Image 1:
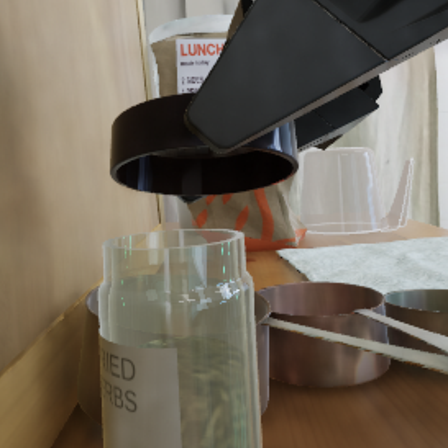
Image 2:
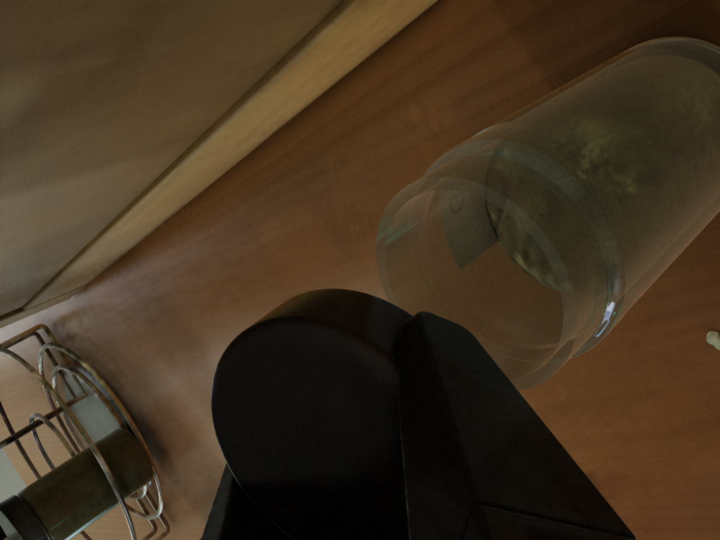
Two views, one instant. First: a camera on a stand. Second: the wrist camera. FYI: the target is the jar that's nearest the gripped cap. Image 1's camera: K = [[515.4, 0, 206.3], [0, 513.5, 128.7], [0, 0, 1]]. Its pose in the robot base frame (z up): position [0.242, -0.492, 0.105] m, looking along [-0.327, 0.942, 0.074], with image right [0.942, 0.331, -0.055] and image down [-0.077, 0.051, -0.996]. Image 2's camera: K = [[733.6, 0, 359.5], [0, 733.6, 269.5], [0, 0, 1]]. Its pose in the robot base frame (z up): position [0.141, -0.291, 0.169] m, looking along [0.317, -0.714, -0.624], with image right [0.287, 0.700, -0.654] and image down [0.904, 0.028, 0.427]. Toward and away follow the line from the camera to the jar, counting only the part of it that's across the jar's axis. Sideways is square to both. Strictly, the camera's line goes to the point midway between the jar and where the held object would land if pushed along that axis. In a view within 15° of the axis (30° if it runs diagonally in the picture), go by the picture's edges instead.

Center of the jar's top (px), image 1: (173, 237)
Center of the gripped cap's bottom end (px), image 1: (204, 175)
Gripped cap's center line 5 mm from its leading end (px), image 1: (203, 154)
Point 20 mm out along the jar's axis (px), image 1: (170, 164)
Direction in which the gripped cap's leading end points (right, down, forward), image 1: [0.04, 0.94, -0.35]
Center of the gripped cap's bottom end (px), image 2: (359, 410)
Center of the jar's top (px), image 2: (466, 288)
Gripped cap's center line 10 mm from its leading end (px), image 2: (329, 442)
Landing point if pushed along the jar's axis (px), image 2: (419, 359)
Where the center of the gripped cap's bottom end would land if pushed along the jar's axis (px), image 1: (208, 247)
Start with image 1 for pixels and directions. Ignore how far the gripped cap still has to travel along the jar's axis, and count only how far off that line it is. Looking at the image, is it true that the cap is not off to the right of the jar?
No
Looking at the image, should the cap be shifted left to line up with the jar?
Yes
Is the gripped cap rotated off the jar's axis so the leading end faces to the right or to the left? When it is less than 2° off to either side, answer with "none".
none
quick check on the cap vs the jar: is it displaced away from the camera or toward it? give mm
toward the camera, 19.6 mm
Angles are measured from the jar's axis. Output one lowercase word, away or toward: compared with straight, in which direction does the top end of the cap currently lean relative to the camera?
away
